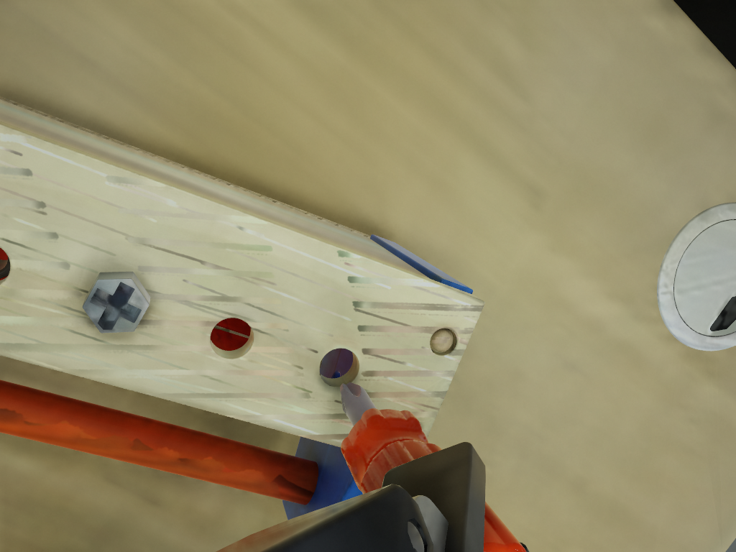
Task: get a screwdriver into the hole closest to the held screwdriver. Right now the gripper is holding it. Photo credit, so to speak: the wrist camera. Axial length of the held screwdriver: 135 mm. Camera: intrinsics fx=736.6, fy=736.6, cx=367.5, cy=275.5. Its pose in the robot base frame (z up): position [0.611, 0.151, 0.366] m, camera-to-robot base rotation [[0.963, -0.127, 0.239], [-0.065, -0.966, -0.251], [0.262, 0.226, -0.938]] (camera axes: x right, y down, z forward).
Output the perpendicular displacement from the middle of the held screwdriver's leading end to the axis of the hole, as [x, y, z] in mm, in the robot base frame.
[-1.4, 7.1, 0.0]
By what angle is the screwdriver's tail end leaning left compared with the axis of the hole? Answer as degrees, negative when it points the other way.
2
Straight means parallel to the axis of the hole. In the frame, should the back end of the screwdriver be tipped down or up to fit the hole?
down
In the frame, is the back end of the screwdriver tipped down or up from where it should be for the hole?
up
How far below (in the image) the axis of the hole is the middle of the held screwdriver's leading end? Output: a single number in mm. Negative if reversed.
7
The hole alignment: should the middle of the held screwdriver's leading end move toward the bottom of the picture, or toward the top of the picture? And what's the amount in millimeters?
up, 7 mm
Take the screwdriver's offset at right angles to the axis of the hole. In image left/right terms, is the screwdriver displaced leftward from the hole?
No
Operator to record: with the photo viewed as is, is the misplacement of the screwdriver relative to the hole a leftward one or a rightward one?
Rightward
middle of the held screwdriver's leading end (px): (346, 388)
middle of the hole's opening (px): (339, 367)
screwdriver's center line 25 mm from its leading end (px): (361, 411)
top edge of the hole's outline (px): (339, 348)
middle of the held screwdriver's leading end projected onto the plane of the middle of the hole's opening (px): (344, 385)
